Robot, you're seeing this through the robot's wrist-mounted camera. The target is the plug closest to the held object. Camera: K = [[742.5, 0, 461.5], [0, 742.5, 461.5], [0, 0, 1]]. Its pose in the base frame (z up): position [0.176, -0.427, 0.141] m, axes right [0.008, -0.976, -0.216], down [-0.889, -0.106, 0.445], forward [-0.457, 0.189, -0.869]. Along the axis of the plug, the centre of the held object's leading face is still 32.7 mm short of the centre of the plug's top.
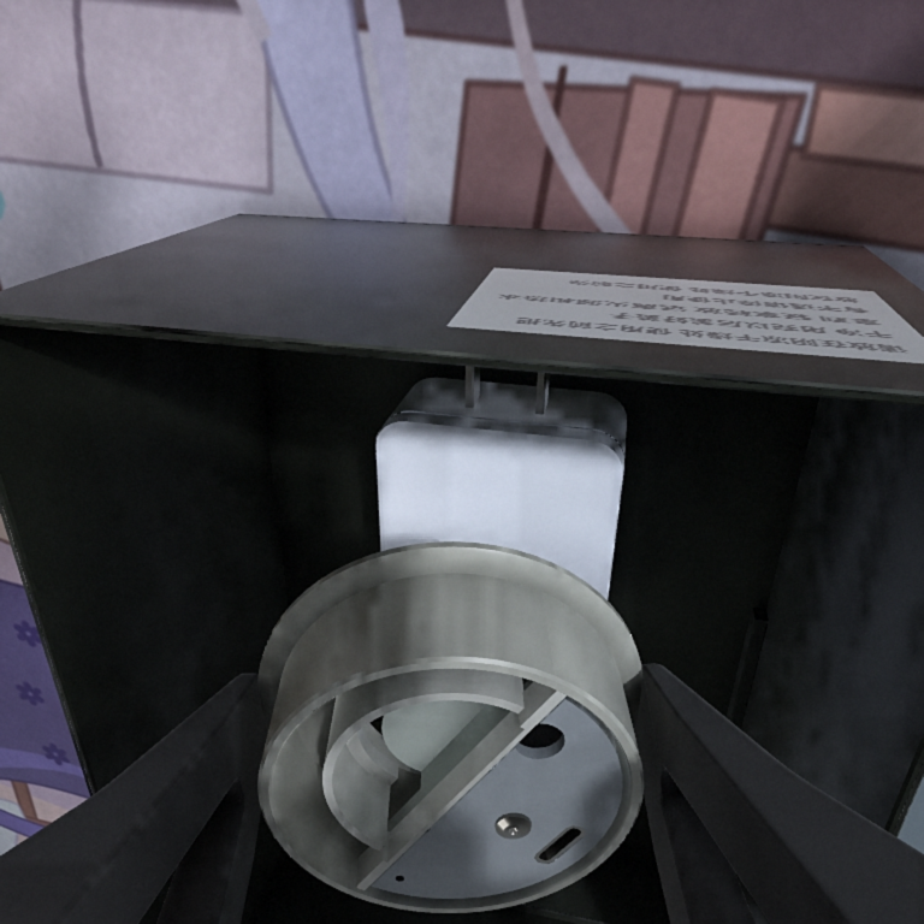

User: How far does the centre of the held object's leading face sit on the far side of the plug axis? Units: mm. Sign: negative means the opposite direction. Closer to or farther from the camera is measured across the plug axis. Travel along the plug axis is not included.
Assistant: 2.2
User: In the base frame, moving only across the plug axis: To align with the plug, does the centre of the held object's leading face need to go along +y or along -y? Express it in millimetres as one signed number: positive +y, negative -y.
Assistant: -0.1
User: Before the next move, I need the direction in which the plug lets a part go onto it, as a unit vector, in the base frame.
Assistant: [0.00, 0.00, -1.00]
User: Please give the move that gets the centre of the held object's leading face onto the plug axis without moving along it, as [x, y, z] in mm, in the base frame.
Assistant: [2.2, -0.1, 0.0]
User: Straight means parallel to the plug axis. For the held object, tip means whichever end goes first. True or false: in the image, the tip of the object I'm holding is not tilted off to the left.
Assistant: False
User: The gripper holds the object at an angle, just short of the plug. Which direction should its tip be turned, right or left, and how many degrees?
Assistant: Right, 13.4 degrees
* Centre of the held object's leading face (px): [451, 693]
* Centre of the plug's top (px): [491, 560]
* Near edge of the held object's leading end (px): [499, 541]
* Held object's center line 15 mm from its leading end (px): [451, 777]
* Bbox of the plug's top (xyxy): [371, 416, 628, 688]
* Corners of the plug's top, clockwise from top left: [371, 416], [628, 441], [598, 688], [383, 654]
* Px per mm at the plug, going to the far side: 4.3
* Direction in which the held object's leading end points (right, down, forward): [-0.01, -0.48, 0.88]
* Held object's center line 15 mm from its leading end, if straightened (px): [425, 772]
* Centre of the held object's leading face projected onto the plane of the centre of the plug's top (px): [490, 570]
